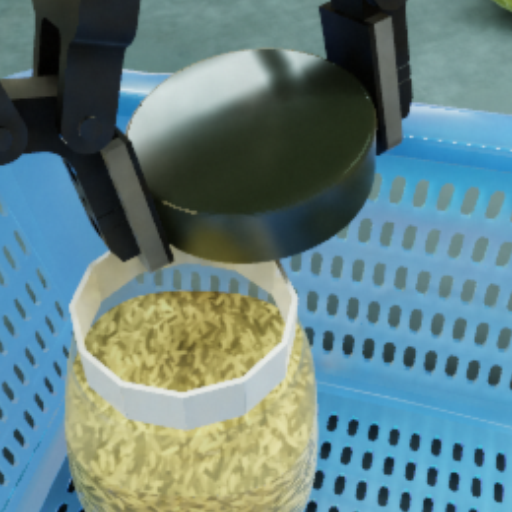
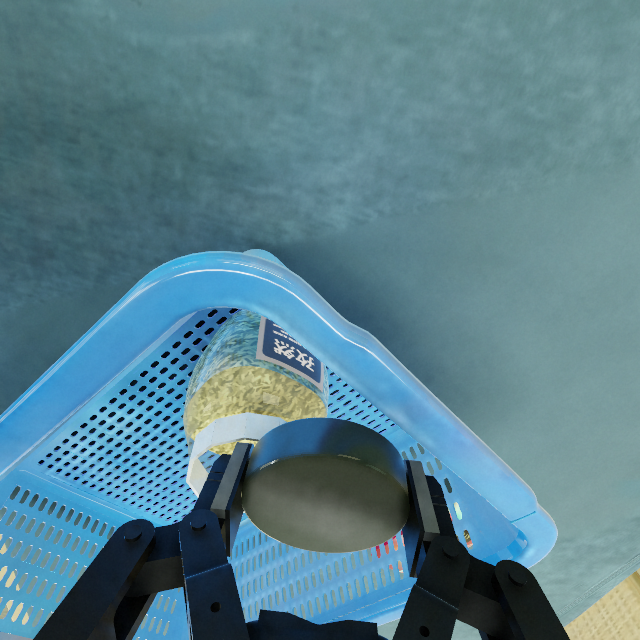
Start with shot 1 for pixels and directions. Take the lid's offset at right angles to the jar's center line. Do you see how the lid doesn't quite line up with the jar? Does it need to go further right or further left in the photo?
It needs to go further left.

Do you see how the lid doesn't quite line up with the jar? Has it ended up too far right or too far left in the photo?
It's ended up too far right.

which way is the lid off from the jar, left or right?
right

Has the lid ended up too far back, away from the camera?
Yes

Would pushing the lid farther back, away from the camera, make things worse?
Yes

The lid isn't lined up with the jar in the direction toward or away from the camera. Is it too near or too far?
Too far

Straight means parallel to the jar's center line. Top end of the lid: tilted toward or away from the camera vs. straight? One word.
toward

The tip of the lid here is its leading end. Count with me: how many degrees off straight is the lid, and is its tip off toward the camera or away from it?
3.4 degrees, away from the camera.

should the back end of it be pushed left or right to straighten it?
right

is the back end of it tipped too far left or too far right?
left

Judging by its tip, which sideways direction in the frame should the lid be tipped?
Left
